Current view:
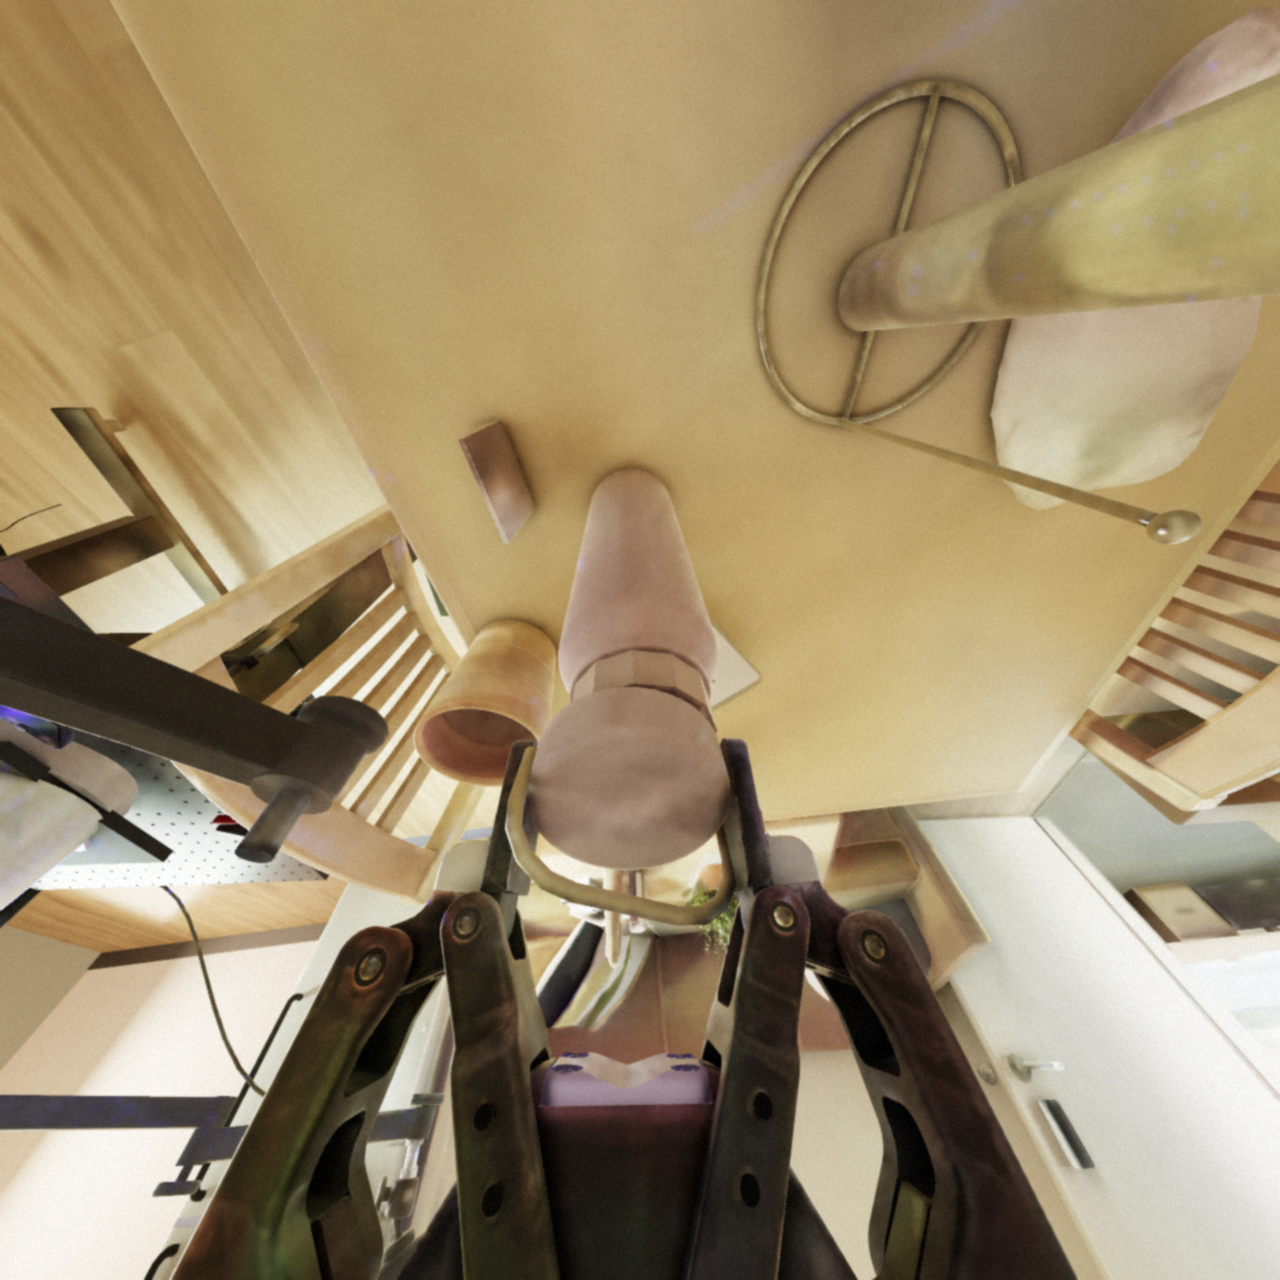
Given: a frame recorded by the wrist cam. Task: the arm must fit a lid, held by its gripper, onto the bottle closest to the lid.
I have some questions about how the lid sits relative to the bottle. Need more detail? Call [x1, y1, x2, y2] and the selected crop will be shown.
[350, 570, 780, 1000]
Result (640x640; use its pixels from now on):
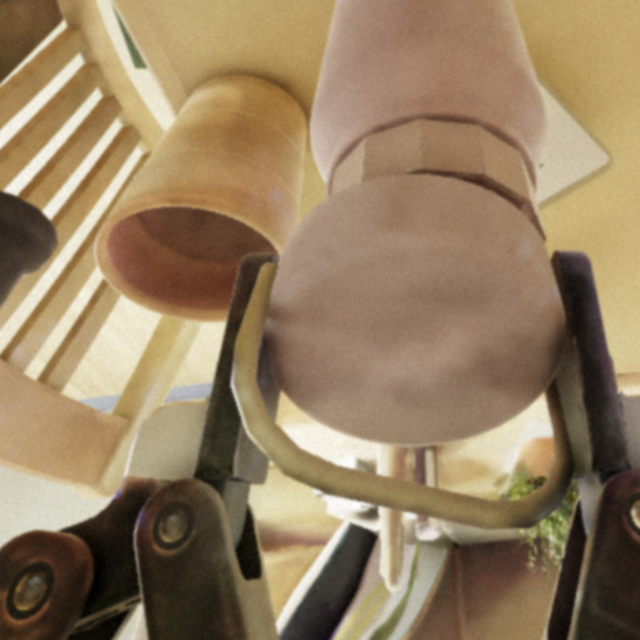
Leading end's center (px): (415,284)
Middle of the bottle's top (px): (434,250)
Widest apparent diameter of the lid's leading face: 272 px
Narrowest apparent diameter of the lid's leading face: 200 px
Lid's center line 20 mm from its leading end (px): (414,363)
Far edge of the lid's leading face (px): (418,374)
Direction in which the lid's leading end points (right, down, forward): [-0.02, -0.47, 0.88]
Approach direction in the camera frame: [-0.03, -0.60, 0.80]
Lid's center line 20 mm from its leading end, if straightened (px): (416,372)
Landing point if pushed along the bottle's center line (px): (414,243)
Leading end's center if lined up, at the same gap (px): (436,291)

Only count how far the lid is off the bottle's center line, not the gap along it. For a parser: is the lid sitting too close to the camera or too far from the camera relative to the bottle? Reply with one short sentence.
It is too close to the camera.

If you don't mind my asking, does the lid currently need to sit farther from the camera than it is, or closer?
farther

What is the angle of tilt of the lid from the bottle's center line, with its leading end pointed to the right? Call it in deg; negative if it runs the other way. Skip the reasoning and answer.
1

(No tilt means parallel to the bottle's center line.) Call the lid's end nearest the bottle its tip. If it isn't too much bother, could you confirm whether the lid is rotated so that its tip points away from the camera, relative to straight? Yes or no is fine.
Yes
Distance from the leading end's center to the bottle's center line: 5.4 mm
